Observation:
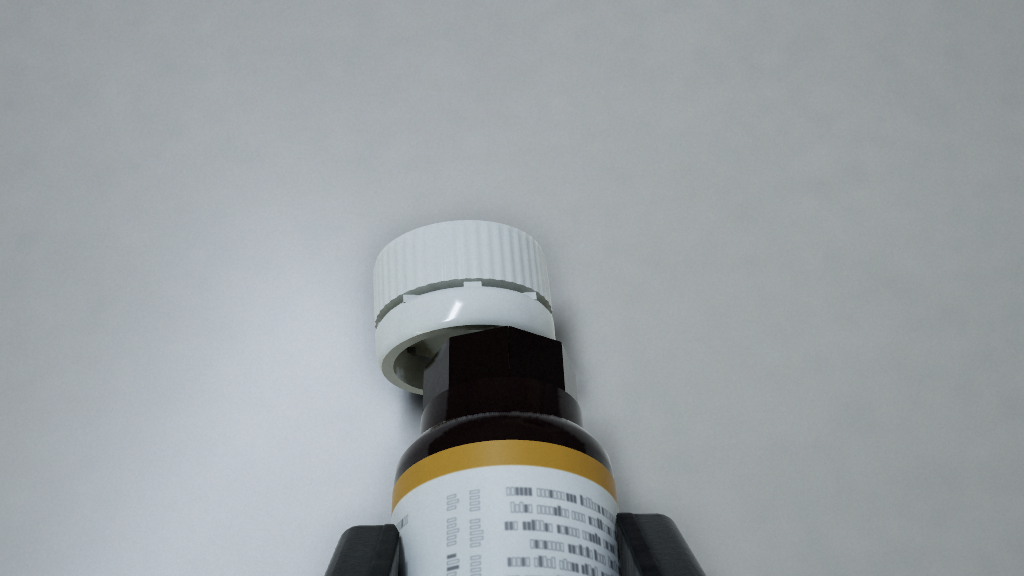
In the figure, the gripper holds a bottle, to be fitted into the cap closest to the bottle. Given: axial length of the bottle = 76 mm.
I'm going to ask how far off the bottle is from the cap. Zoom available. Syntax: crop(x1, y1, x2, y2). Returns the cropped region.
crop(280, 26, 830, 576)
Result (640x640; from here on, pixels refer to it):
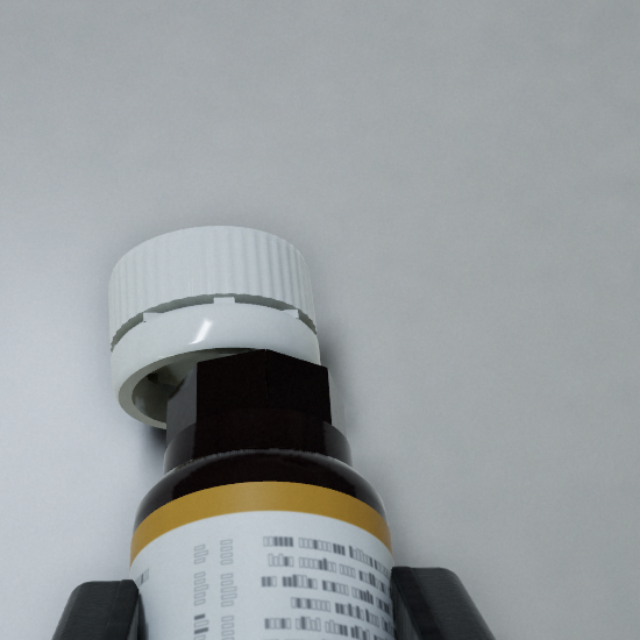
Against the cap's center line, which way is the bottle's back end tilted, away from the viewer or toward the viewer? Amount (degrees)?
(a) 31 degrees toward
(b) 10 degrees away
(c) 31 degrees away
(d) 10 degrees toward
d
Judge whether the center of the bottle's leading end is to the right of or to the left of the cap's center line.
Right
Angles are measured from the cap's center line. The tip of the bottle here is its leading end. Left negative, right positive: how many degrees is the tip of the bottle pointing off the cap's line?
3°
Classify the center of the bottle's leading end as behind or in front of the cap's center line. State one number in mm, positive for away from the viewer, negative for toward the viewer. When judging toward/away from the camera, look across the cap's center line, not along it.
-6.5
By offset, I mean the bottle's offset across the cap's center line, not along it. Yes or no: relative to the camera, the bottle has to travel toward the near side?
No
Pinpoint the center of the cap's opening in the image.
[218, 392]
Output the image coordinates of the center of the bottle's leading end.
[256, 401]
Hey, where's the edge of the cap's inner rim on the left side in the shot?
[131, 400]
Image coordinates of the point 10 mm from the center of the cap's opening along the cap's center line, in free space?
[225, 480]
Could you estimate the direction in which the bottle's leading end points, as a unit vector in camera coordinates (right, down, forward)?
[-0.04, -0.77, 0.63]
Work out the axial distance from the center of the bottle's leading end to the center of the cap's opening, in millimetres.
4.4 mm
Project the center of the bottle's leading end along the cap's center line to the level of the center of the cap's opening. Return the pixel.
[252, 362]
